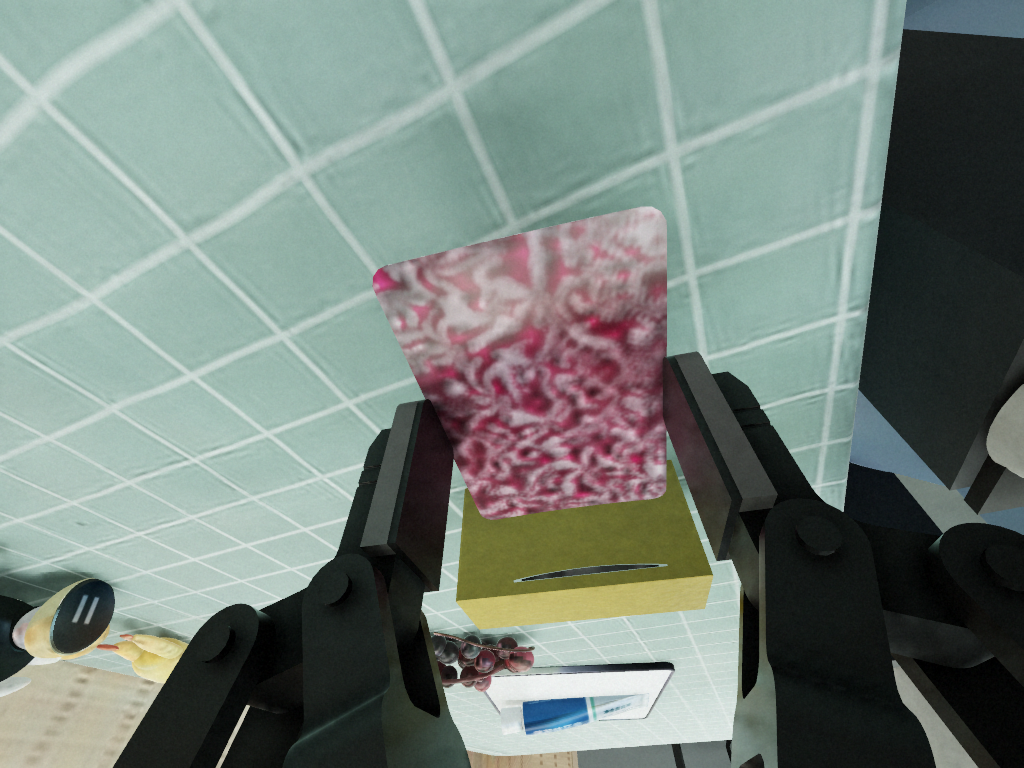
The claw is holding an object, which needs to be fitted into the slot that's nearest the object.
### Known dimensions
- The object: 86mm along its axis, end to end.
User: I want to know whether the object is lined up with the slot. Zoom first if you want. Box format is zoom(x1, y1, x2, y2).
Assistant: zoom(250, 148, 870, 768)
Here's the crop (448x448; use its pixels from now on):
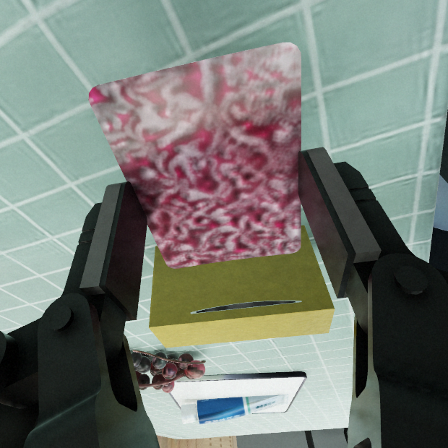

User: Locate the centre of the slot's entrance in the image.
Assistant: (244, 305)

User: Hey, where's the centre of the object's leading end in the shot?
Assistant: (232, 260)

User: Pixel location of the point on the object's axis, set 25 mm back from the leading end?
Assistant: (223, 222)

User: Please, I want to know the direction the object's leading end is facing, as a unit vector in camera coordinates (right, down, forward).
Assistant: [0.22, 0.76, 0.61]

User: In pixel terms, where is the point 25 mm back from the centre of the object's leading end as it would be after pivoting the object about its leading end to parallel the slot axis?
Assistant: (224, 226)

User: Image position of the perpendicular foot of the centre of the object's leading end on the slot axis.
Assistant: (230, 245)

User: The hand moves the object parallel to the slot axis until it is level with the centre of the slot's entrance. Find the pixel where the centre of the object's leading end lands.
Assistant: (246, 318)

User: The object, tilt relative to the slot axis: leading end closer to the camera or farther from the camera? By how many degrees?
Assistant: 4.2 deg closer

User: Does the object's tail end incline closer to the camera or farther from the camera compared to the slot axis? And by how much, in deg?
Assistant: 4.2 deg farther

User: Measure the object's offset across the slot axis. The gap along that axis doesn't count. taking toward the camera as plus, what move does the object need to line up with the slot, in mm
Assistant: -7.6 mm
